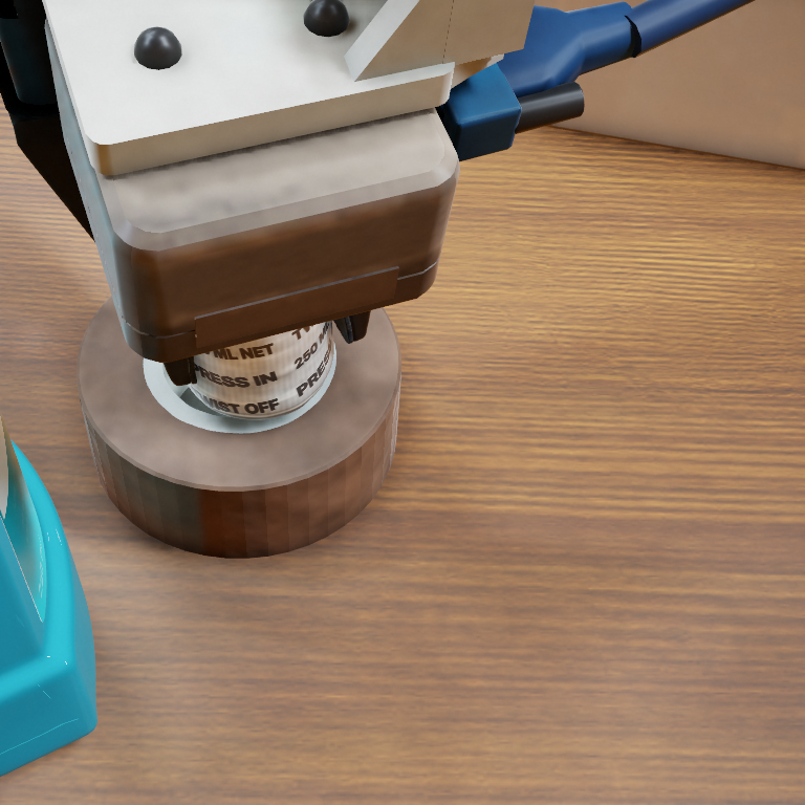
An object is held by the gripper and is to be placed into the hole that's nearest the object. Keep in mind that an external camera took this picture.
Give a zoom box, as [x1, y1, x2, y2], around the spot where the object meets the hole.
[30, 240, 400, 610]
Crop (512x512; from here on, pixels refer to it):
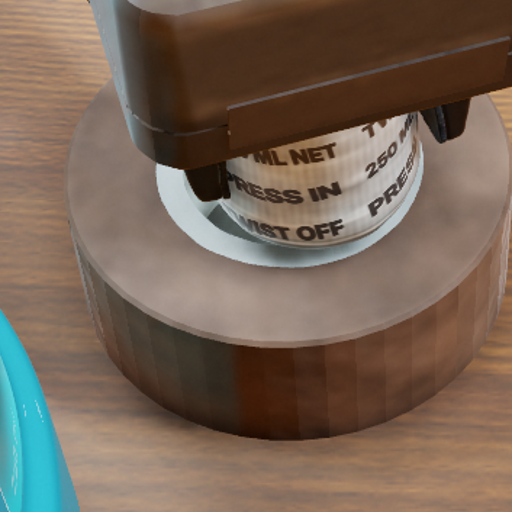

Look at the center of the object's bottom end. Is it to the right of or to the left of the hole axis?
Right

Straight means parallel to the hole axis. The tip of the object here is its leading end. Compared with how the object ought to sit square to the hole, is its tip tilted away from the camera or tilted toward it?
Away from the camera

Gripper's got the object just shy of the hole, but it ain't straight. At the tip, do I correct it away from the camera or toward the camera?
Toward

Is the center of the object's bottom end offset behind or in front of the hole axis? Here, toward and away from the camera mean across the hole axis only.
In front

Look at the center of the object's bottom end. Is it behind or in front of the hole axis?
In front
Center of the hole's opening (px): [290, 162]
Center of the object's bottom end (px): [314, 169]
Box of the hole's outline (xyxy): [182, 84, 397, 246]
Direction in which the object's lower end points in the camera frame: [-0.04, 0.53, 0.84]
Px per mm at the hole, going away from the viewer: 4.8
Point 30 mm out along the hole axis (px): [281, 26]
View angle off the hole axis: 41°
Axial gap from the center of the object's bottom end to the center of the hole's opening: 0.31 cm
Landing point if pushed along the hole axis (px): [315, 182]
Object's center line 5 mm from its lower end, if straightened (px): [313, 147]
